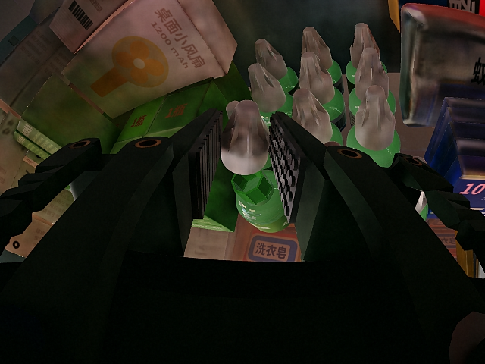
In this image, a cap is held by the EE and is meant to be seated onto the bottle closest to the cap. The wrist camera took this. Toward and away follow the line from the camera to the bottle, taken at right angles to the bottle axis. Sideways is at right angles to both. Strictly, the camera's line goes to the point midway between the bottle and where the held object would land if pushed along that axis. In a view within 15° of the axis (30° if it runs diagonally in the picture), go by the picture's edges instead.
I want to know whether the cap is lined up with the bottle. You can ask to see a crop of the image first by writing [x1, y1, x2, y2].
[170, 100, 300, 230]
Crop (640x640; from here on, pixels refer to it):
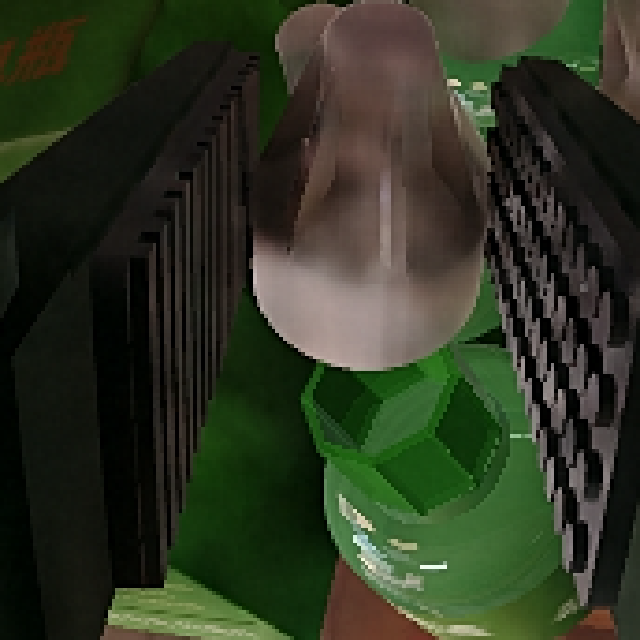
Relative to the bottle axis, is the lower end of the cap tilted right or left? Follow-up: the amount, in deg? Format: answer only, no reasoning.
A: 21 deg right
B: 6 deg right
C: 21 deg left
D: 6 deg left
C
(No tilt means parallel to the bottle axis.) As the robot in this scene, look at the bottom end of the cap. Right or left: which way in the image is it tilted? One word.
left
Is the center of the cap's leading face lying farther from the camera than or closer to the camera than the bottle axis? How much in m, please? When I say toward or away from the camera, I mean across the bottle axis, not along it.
Farther, 0.006 m
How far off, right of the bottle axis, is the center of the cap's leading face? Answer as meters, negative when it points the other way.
0.008
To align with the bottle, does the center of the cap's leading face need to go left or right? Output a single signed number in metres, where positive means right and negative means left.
-0.008
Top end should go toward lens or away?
away
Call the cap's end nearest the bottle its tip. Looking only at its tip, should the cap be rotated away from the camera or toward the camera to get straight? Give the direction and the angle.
Toward the camera, 16°
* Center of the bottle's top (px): [378, 386]
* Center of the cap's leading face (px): [366, 271]
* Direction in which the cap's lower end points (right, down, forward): [-0.03, 0.46, 0.89]
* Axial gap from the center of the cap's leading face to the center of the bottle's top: 0.011 m
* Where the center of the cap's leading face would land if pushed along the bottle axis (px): [402, 319]
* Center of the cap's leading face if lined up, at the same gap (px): [339, 342]
